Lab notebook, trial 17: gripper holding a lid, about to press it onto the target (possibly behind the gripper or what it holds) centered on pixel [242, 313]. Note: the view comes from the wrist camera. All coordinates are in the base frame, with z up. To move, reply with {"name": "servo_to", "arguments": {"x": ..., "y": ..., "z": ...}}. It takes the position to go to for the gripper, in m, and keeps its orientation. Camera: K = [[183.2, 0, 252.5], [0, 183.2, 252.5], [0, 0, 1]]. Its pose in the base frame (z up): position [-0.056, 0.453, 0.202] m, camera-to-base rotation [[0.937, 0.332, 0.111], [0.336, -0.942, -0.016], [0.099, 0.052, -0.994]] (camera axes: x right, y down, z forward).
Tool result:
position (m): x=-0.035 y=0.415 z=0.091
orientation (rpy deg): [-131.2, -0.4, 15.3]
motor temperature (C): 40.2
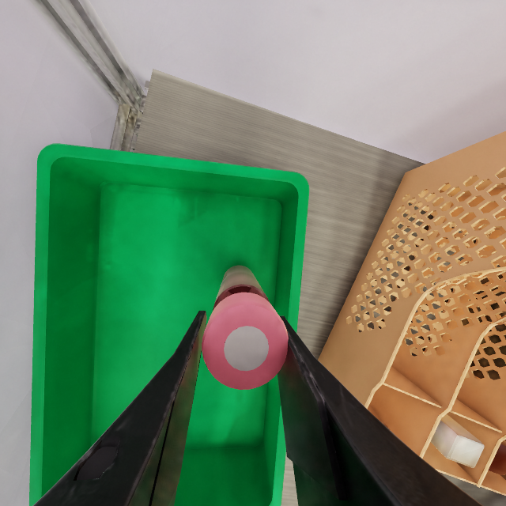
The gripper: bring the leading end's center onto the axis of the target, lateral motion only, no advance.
{"name": "servo_to", "arguments": {"x": -0.037, "y": 0.418, "z": 0.091}}
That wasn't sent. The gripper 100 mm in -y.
{"name": "servo_to", "arguments": {"x": -0.035, "y": 0.315, "z": 0.091}}
